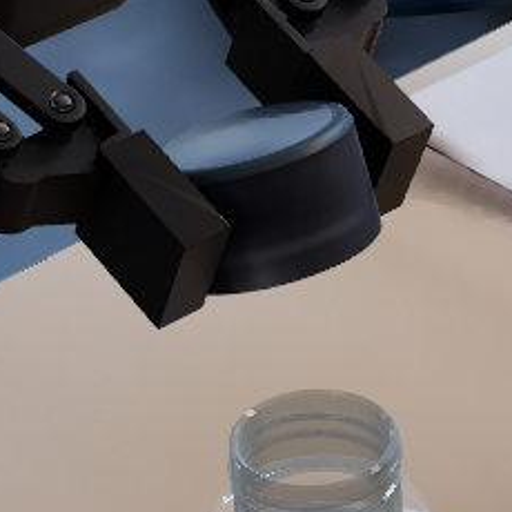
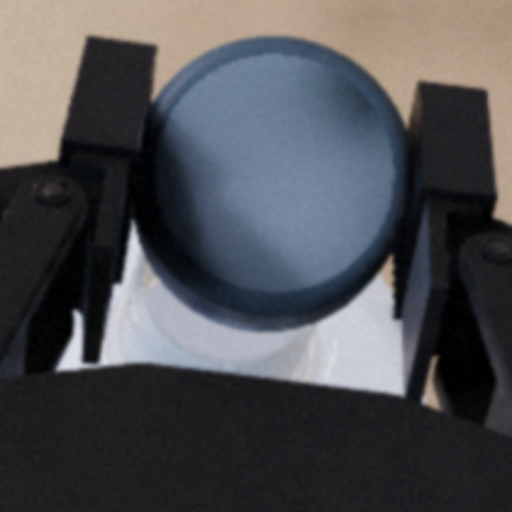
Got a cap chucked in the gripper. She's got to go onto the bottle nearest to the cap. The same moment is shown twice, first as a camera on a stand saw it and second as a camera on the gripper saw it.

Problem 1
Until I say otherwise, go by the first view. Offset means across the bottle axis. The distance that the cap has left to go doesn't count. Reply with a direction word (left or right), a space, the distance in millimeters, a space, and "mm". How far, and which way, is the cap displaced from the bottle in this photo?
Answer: left 3.5 mm

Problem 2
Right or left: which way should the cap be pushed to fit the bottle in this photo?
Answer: It should be pushed to the right.

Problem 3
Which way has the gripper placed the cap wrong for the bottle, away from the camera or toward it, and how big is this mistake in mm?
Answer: Away from the camera, 1.7 mm.

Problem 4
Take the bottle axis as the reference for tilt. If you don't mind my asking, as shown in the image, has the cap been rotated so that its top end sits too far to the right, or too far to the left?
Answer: Its top end sits 10° too far to the left.

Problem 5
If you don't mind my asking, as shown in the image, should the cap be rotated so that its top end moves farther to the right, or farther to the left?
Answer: Its top end should move 10° farther to the right.

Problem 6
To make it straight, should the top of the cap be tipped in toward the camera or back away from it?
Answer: It should be tipped 15 degrees in toward the camera.

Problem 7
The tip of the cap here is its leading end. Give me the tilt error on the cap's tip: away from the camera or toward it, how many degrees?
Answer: Toward the camera, 15°
